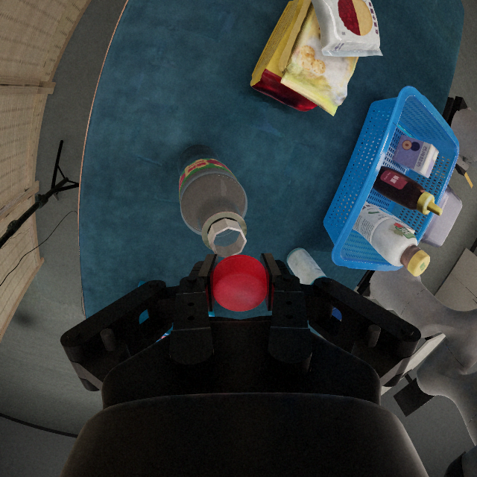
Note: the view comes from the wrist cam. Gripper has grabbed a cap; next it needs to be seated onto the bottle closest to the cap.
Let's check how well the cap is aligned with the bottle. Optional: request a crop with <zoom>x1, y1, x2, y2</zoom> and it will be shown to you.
<zoom>170, 180, 300, 310</zoom>
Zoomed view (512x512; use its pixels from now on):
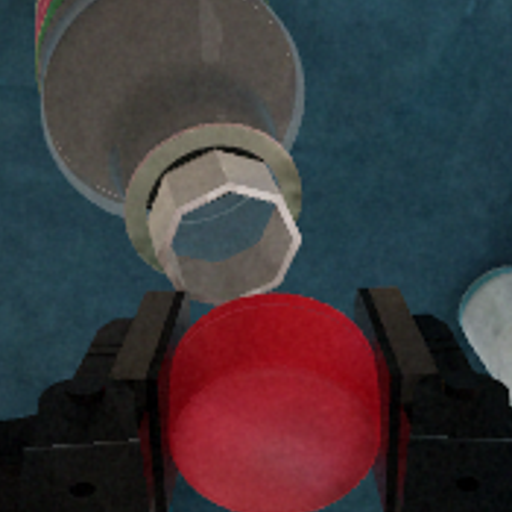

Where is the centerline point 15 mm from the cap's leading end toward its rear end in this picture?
[274, 445]

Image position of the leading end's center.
[273, 378]

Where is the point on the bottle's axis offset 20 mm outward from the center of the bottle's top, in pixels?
[257, 317]

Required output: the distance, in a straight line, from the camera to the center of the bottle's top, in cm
16.0 cm

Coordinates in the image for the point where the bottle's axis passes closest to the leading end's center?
[271, 354]

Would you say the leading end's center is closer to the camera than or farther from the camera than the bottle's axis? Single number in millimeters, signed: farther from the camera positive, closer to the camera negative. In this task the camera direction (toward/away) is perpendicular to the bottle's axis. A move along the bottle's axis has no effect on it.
4.7

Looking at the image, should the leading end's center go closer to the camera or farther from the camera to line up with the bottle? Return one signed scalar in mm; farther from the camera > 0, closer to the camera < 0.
-4.7

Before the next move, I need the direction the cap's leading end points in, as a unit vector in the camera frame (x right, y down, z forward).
[-0.01, -0.48, 0.88]

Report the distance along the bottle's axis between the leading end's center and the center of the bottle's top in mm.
29.1 mm

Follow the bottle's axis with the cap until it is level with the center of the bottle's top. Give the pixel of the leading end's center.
[232, 270]

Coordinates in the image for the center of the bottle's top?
[230, 247]

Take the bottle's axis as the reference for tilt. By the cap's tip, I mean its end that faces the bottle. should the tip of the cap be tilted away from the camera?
no

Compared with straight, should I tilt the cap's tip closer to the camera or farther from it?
Closer to the camera.

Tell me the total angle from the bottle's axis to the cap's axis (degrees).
14 deg
